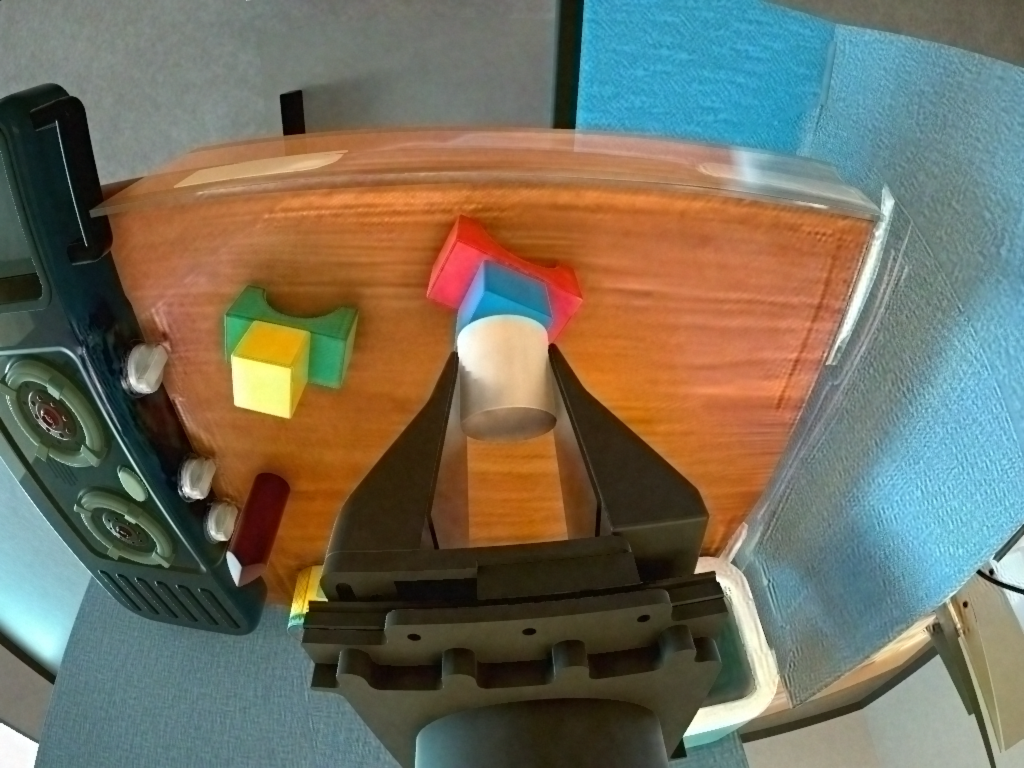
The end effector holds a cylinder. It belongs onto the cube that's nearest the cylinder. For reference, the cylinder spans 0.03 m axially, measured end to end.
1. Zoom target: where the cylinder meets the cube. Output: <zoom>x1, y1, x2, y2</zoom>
<zoom>350, 140, 680, 470</zoom>
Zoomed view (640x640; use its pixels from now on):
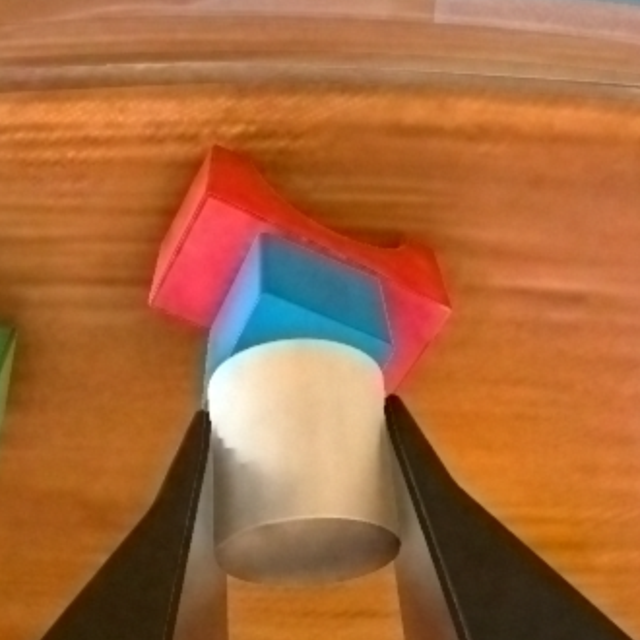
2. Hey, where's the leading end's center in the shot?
(295, 385)
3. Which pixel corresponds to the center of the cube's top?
(297, 378)
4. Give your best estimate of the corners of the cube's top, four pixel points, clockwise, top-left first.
(261, 289), (398, 346), (328, 458), (199, 410)
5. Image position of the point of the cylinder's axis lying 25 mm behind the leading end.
(305, 526)
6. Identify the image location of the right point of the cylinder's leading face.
(382, 379)
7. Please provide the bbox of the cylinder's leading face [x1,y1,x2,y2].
[208, 337, 382, 427]
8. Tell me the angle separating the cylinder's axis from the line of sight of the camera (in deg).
59°
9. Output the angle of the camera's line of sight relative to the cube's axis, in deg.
33°
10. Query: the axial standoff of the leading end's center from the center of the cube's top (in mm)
27.5 mm
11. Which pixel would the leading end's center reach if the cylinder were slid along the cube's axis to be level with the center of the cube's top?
(292, 305)
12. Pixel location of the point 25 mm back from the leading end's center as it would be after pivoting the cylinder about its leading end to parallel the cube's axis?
(299, 479)
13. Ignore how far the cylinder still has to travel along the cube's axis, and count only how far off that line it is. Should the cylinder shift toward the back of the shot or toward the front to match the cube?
Toward the back
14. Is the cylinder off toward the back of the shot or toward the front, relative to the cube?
Toward the front
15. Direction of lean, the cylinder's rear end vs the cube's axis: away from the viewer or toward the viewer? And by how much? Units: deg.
Away, 26°
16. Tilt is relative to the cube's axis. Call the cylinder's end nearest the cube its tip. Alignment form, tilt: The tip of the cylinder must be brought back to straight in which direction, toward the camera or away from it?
The tip must be brought back 26° away from the camera.
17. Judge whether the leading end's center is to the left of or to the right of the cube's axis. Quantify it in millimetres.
Left, 0.3 mm
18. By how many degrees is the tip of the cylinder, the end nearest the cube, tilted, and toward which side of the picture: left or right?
2° to the left
